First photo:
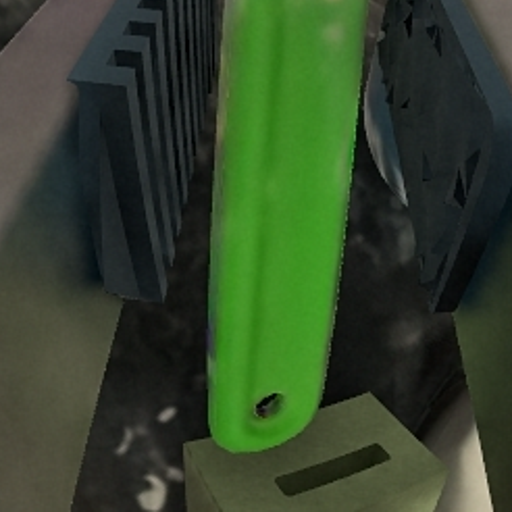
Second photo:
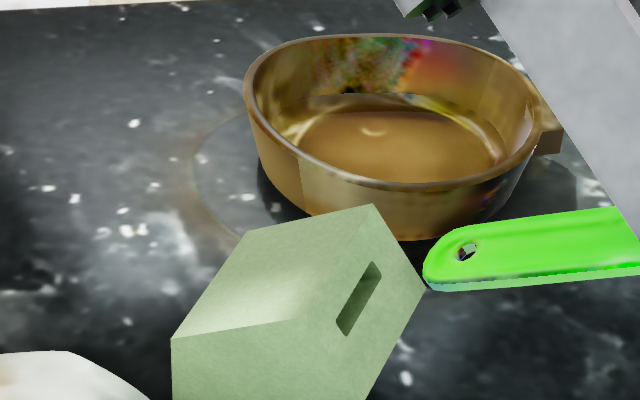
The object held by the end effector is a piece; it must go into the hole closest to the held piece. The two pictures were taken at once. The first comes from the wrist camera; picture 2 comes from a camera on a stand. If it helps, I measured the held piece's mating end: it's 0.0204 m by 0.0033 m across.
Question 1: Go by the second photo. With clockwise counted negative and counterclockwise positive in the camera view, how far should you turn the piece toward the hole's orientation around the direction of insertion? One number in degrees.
-5.4°
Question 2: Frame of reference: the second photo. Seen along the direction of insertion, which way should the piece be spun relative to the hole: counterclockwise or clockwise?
It should be spun clockwise.
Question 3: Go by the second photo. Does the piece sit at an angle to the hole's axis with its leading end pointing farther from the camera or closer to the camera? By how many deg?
Closer, 0.4°
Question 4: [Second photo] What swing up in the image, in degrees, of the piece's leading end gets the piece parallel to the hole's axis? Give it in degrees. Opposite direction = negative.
-3.4
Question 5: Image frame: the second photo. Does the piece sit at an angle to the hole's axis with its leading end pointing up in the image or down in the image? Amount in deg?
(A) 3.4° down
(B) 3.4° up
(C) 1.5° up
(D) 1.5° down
B
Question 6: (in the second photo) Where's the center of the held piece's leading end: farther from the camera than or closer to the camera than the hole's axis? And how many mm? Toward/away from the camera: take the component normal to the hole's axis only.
Farther, 12 mm
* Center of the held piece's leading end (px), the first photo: (264, 443)
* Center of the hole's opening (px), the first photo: (334, 469)
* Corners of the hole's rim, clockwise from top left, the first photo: (272, 478), (377, 442), (393, 458), (285, 498)
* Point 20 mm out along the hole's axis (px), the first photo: (347, 405)
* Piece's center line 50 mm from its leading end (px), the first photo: (285, 193)
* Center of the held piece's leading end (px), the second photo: (427, 261)
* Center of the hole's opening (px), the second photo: (359, 298)
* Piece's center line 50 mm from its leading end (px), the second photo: (619, 240)
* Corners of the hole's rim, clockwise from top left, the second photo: (372, 259), (382, 275), (346, 338), (334, 321)
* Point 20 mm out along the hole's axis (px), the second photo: (428, 286)
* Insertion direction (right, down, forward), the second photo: [-0.76, 0.18, 0.62]
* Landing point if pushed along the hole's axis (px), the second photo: (385, 269)
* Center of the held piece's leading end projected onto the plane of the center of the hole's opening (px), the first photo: (261, 481)
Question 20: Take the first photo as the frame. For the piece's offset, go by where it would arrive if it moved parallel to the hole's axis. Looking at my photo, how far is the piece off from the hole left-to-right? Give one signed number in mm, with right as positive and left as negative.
-13 mm
